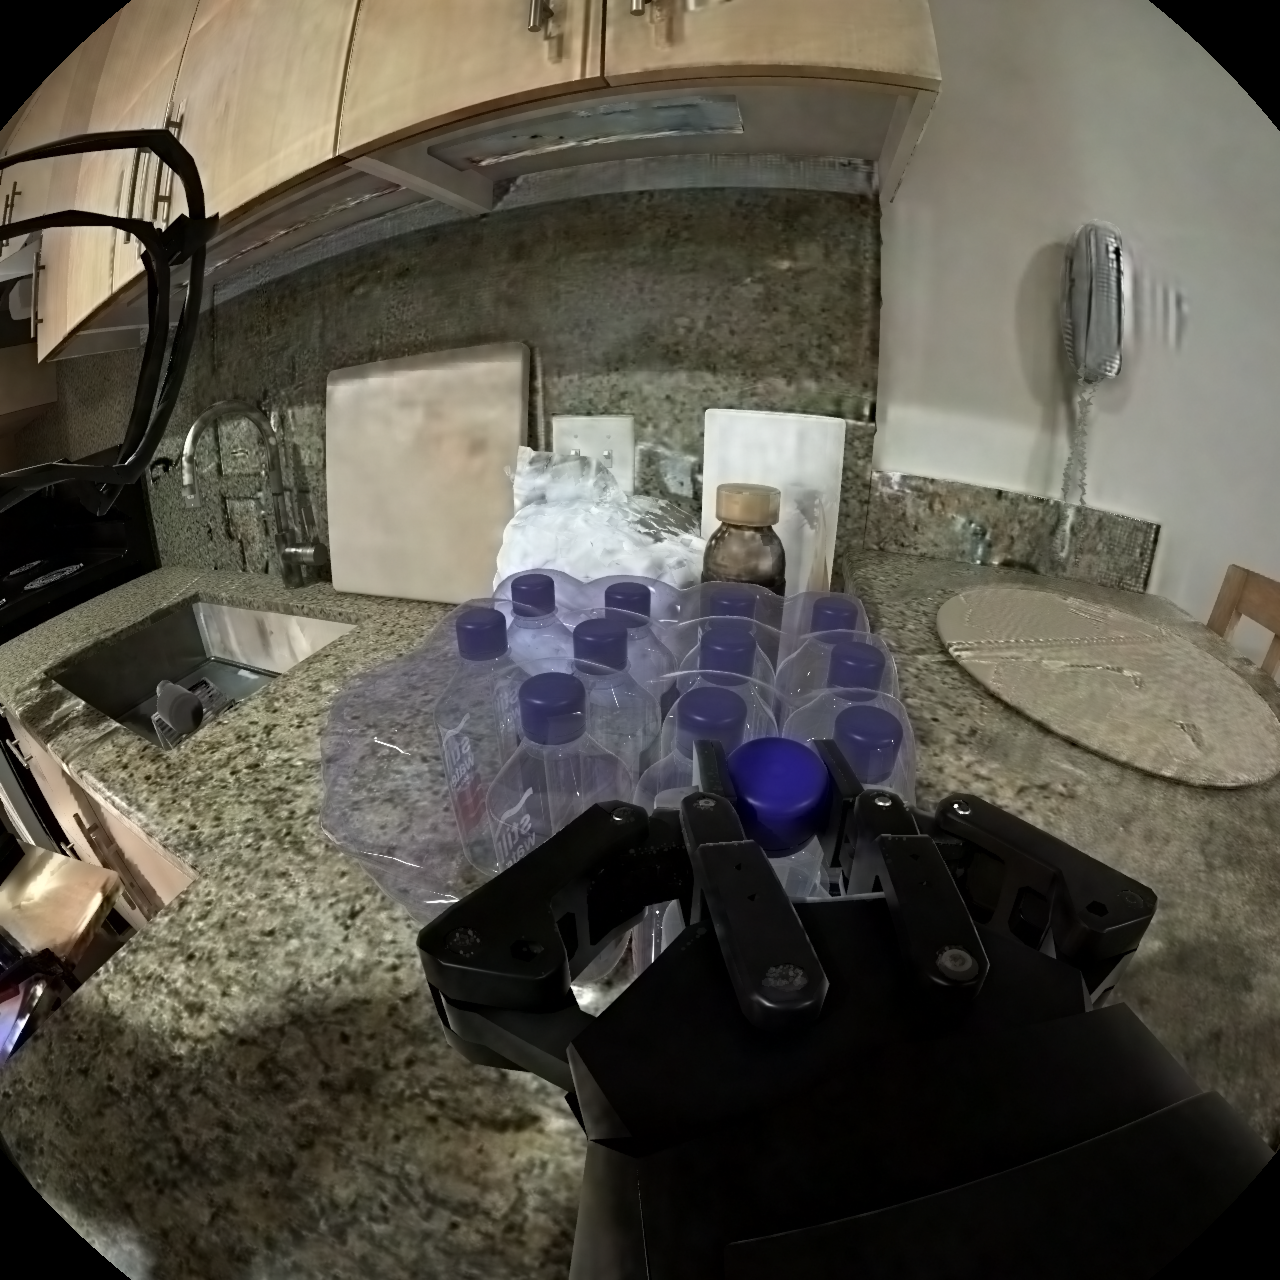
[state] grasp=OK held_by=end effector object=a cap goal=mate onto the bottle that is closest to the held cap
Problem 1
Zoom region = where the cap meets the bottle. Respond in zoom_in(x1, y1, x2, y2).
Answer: zoom_in(680, 730, 890, 940)
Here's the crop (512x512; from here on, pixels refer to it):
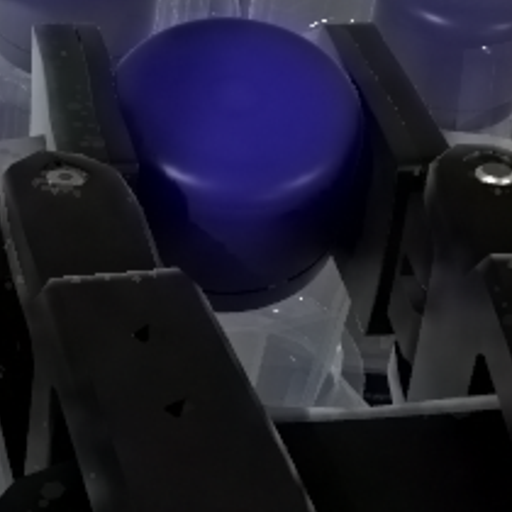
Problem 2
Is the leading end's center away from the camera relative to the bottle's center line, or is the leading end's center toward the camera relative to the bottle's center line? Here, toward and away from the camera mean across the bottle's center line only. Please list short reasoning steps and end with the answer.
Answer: Leading end at [216, 213], bottle at [263, 261]
Gap along the axis ≈ 4.6 mm
Pushed straight on, it lands at [210, 242]
Its miss has a component of 9.3 px away from the camera
Scale that way ≈ 5.66 px/mm
Offset = 9.3 / 5.66 = 1.6 mm
Answer: Away
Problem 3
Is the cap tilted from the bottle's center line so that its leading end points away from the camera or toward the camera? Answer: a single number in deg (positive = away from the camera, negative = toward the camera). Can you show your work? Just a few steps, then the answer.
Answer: If it were straight, the cap would be seen about 49° from end-on
It's seen about 39° from end-on
Its top leans 49 - 39 = 10° toward the camera, so its leading end points away from the camera
Answer: 10
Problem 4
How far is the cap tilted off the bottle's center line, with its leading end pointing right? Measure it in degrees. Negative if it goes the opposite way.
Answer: 0
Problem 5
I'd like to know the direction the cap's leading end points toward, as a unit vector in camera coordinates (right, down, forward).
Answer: [0.05, 0.84, 0.55]
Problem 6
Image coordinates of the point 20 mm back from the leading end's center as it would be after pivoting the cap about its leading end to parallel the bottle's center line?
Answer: [240, 79]
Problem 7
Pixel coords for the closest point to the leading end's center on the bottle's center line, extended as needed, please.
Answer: [269, 233]
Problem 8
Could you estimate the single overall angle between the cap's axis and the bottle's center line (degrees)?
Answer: 9 degrees
